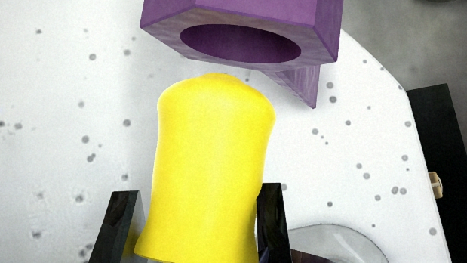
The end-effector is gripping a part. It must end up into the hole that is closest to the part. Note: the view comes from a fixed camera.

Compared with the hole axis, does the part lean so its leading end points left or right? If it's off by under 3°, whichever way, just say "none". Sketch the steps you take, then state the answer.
Leading end at [221, 75]
30 mm back along its center line: [207, 183]
If it were straight, that would be at [206, 183]
The difference has a component of 0.8 px right
At about 3.72 px/mm, that's 0.8 / 3.72 = 0.2 mm
Its back end leans asin(0.2 / 30) = 0° that way
Final answer: none

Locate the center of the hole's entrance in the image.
[240, 45]

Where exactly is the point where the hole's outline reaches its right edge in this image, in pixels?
[300, 54]

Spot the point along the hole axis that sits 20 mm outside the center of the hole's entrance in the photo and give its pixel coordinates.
[230, 114]

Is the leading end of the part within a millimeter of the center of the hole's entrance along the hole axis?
No

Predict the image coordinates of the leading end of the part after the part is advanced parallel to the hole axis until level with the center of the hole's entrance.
[226, 42]
